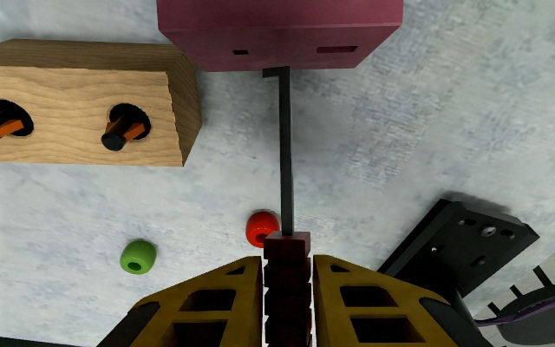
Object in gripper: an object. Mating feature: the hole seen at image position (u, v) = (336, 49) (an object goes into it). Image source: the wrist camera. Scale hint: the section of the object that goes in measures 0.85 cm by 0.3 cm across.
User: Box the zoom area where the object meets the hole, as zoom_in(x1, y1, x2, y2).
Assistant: zoom_in(100, 0, 380, 280)
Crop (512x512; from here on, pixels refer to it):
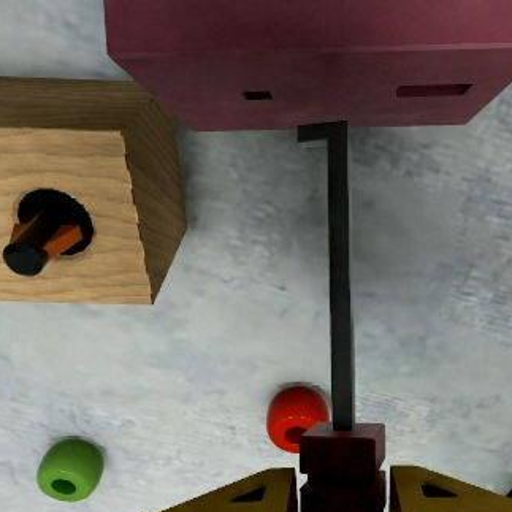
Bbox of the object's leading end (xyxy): [296, 119, 351, 130]
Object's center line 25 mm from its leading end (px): (326, 277)
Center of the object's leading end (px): (323, 125)
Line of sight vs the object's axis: 71°
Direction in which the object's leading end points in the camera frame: [-0.02, -1.00, 0.00]

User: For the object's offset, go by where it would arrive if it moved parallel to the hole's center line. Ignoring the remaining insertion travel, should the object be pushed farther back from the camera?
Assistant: Yes.

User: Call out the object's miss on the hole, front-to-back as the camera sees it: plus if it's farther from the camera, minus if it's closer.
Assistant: -6.5 mm

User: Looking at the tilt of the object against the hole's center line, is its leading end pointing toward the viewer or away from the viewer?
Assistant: Away

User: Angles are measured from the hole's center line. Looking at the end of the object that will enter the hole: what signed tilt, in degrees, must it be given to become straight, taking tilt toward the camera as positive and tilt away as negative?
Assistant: 7°
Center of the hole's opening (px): (431, 90)
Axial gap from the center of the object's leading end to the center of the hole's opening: 6.3 mm

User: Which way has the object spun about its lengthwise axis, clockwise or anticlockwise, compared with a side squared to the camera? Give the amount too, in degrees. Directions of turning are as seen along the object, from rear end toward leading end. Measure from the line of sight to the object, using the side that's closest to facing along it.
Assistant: 14° anticlockwise
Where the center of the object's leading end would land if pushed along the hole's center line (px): (322, 85)

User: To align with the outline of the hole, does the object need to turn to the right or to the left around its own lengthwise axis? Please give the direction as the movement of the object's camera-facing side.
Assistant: Right

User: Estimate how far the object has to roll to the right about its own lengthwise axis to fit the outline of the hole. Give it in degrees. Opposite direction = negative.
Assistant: 14
